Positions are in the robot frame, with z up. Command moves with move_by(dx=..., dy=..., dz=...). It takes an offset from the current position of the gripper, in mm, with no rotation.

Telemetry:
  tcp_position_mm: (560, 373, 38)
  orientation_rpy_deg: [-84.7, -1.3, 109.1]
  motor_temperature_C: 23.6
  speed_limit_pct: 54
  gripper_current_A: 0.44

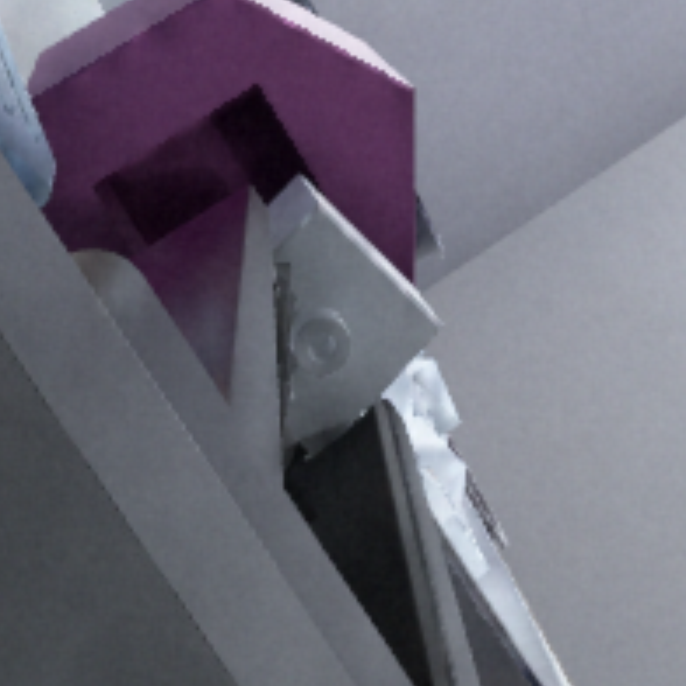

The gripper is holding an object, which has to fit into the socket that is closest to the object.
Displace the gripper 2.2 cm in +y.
move_by(dx=0, dy=22, dz=0)

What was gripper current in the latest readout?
0.44 A
